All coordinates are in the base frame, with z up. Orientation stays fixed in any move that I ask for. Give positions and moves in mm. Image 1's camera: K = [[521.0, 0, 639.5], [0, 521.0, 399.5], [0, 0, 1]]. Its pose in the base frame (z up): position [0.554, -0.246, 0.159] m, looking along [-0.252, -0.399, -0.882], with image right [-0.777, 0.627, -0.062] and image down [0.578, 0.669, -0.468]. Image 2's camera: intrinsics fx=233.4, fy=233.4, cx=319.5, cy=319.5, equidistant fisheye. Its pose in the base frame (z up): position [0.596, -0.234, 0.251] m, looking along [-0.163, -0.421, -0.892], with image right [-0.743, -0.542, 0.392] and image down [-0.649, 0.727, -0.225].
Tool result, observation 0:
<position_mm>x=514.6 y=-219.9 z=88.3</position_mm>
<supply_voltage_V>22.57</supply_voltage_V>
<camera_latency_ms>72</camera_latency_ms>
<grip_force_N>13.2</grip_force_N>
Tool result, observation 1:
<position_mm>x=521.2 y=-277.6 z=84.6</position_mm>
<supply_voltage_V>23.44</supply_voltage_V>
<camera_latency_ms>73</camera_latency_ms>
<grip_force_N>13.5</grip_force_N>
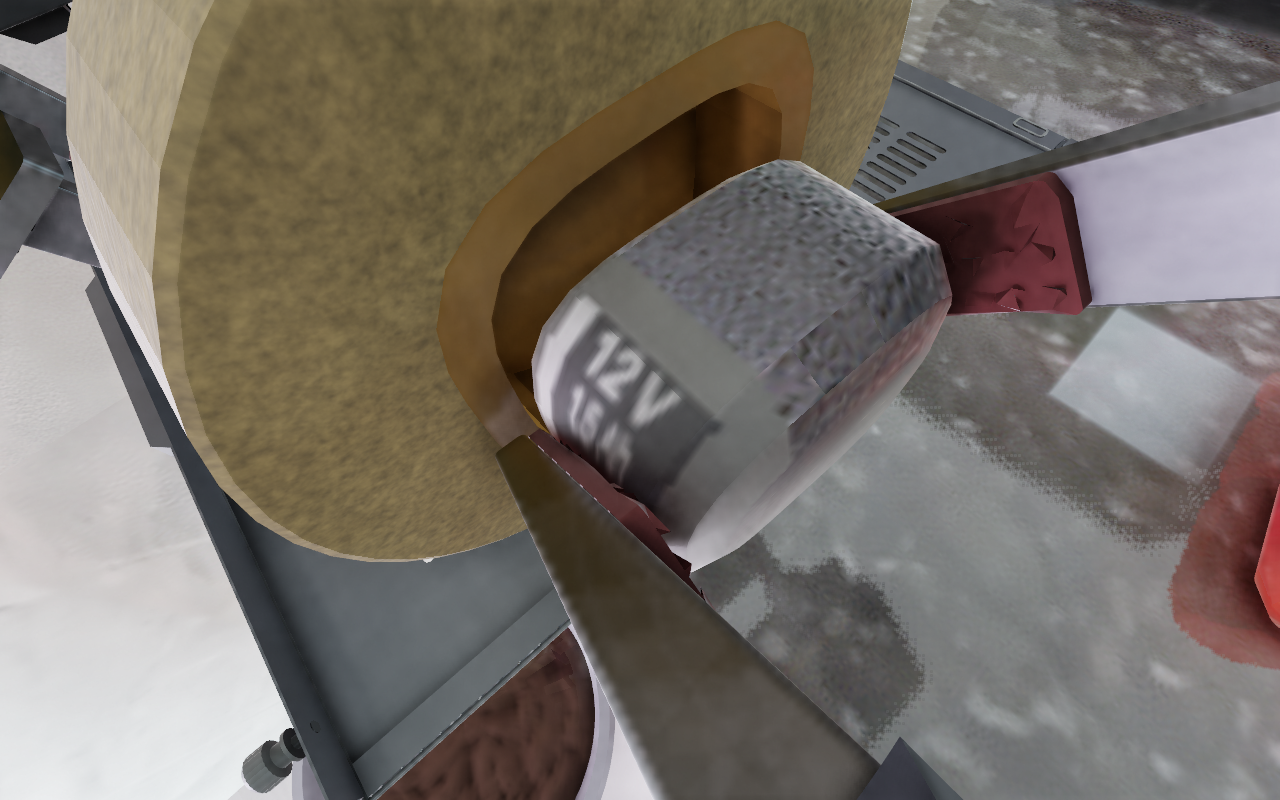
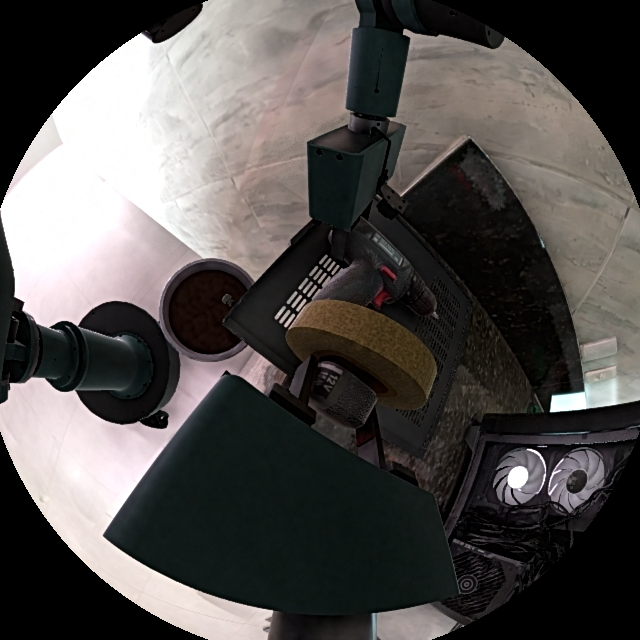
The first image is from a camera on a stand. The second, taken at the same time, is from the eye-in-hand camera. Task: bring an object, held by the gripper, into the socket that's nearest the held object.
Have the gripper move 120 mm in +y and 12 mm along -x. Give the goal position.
x=509.2 y=-157.6 z=84.6
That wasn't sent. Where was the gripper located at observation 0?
x=514.6 y=-219.9 z=88.3
